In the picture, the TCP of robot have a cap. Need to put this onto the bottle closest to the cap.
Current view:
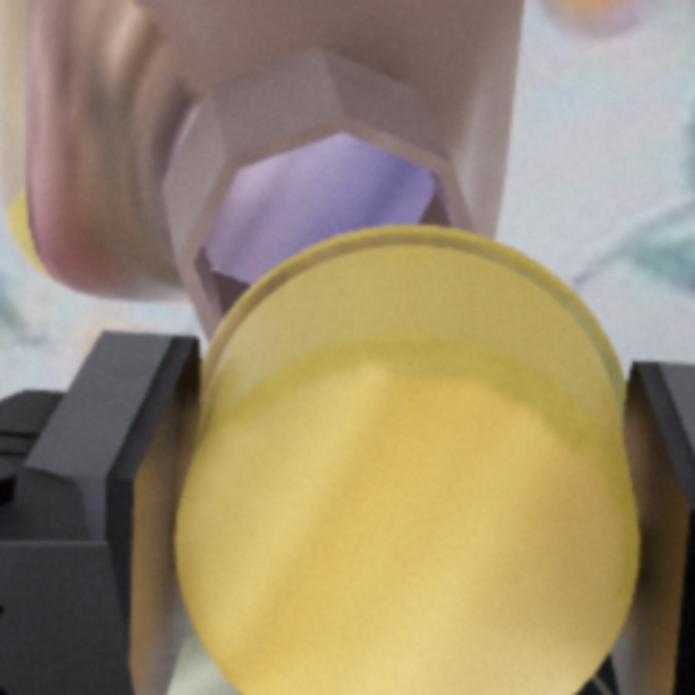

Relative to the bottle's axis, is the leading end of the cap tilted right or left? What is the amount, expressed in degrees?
right, 8 degrees
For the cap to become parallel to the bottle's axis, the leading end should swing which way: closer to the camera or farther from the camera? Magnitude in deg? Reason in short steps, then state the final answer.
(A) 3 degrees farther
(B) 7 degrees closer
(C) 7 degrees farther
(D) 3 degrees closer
Leading end at (410, 434)
20 mm back along its center line: (406, 550)
If it were straight, that would be at (456, 570)
The difference has a component of 31.3 px closer to the camera
At about 12.91 px/mm, that's 31.3 / 12.91 = 2.4 mm
Its back end leans asin(2.4 / 20) = 7° that way, so its leading end points farther from the camera
Final answer: B
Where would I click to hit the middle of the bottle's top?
(333, 265)
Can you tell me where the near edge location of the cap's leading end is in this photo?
(348, 230)
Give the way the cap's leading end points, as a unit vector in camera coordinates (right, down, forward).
[0.02, -0.38, 0.93]
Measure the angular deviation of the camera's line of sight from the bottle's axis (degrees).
24 degrees
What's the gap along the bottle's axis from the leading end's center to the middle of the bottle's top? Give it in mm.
32.3 mm
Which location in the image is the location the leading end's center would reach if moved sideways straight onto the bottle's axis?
(387, 435)
